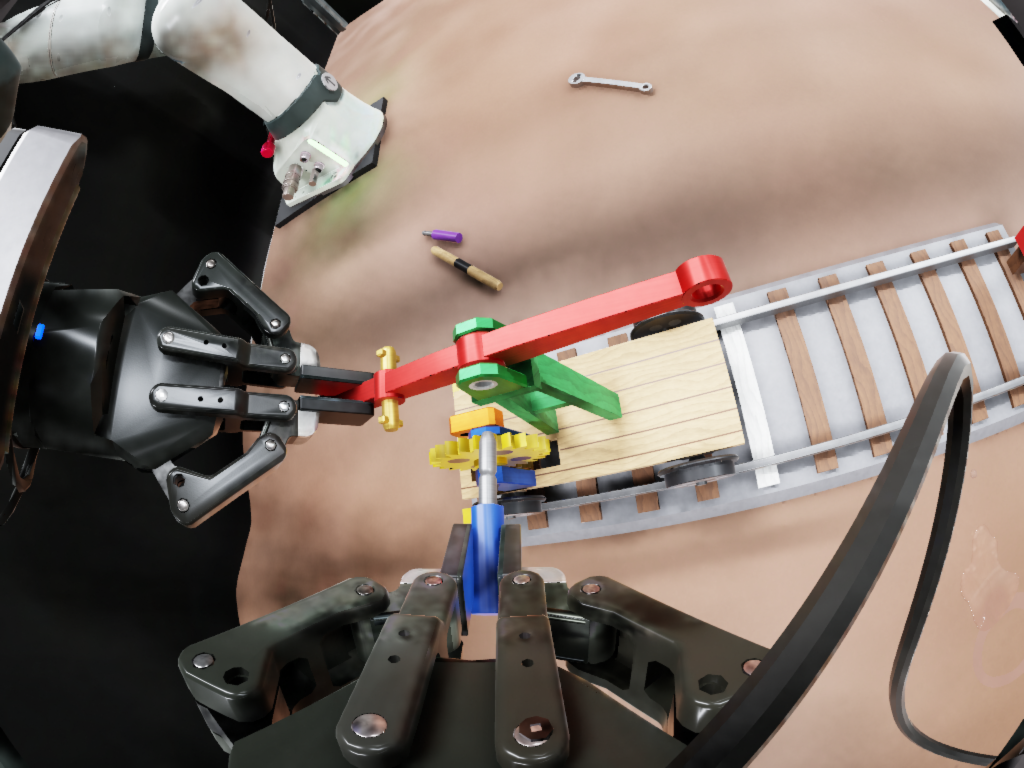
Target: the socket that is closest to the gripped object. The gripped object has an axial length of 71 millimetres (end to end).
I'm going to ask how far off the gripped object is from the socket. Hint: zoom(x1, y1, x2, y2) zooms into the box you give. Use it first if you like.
zoom(400, 320, 590, 510)
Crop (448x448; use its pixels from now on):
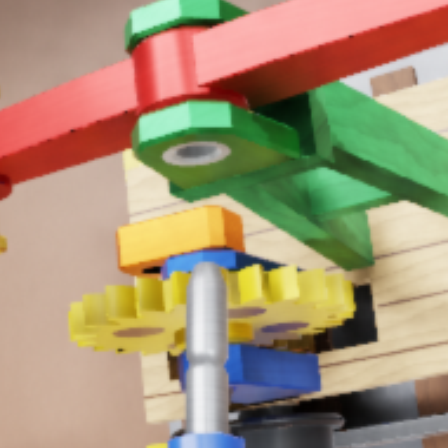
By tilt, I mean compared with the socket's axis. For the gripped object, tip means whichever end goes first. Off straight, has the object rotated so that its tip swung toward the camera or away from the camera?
Away from the camera
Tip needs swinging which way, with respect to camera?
Toward the camera.
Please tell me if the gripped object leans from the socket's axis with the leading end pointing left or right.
right
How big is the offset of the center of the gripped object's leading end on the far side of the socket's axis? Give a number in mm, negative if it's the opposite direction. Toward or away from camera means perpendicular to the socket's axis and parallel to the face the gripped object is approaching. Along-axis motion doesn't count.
1.9
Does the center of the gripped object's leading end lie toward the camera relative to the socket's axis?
no
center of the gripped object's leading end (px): (206, 267)
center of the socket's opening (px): (196, 153)
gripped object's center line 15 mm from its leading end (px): (206, 348)
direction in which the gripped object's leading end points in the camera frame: [-0.02, -0.84, 0.54]
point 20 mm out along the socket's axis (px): (207, 263)
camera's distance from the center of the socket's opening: 19.1 cm
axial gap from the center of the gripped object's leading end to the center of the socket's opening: 20.2 mm
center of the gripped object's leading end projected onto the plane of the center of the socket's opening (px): (195, 156)
